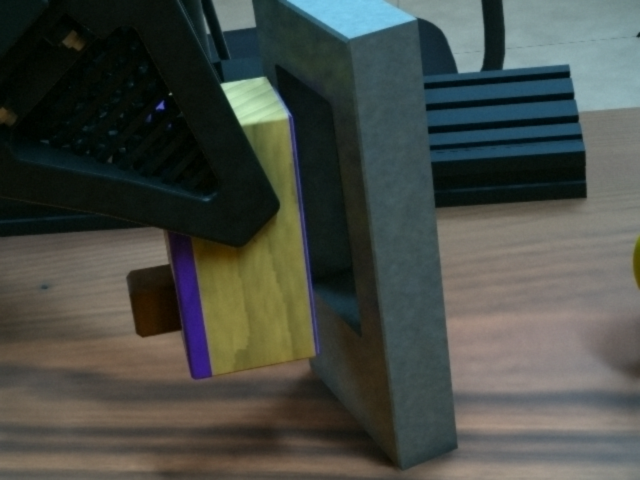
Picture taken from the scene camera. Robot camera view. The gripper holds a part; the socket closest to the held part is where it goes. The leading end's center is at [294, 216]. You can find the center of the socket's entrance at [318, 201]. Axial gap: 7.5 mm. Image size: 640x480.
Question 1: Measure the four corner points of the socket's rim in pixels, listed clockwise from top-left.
[274, 61], [331, 102], [362, 340], [308, 284]
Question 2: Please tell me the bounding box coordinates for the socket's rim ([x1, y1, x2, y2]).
[274, 61, 362, 340]
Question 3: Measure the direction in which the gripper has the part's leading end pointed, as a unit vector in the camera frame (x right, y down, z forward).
[0.97, -0.17, 0.14]
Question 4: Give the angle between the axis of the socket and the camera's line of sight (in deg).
71.1°
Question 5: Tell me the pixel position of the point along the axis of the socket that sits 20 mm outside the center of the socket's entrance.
[244, 226]
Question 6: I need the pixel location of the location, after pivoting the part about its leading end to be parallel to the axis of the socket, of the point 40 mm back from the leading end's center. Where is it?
[141, 267]
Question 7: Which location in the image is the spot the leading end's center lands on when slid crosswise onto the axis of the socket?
[291, 210]
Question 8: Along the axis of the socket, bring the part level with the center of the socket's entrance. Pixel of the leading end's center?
[322, 207]
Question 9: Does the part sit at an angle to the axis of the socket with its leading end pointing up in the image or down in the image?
Down
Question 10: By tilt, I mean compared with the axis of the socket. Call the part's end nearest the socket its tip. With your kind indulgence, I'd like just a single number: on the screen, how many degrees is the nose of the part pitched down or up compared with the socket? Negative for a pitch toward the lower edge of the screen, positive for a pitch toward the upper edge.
-8.5°
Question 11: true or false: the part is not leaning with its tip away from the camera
true
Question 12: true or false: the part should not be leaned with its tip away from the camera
false
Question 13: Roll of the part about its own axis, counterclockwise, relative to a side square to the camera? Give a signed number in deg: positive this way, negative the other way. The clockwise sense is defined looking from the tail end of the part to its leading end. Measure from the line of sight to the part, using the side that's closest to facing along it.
-24.2
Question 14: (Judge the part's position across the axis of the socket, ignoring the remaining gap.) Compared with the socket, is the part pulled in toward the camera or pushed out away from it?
Pulled in
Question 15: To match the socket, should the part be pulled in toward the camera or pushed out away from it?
Pushed out
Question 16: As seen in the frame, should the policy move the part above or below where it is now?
Above
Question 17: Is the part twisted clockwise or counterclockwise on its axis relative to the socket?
Counterclockwise
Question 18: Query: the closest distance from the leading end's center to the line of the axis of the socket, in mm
1.9 mm
